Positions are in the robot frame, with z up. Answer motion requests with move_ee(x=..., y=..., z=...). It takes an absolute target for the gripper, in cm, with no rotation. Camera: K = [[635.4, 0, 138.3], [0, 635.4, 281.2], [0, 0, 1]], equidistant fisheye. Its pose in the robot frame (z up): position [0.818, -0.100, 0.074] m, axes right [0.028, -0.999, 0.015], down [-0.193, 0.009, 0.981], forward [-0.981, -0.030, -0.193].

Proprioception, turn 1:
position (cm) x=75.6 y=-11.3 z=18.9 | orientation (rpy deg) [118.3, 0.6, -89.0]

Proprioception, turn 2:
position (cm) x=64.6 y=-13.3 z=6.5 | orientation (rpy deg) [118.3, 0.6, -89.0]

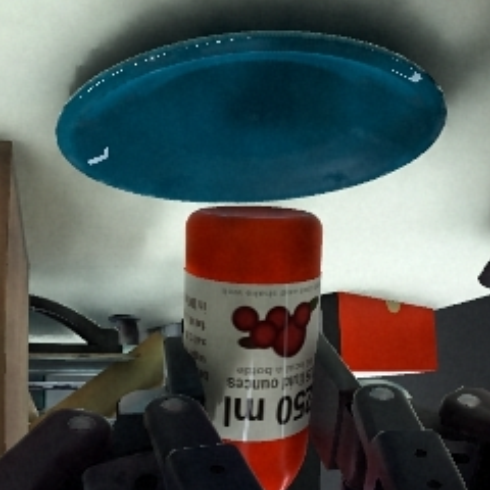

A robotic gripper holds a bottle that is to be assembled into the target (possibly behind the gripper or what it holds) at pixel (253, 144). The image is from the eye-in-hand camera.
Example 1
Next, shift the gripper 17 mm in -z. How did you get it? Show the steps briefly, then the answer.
Now at x=64.6 y=-13.3 z=6.5
Move by x=0.0 y=0.0 z=-1.7
x: 64.6 + 0.0 = 64.6
y: -13.3 + 0.0 = -13.3
z: 6.5 - 1.7 = 4.8
=> move_ee(x=64.6, y=-13.3, z=4.8)
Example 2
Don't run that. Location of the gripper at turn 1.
x=75.6 y=-11.3 z=18.9
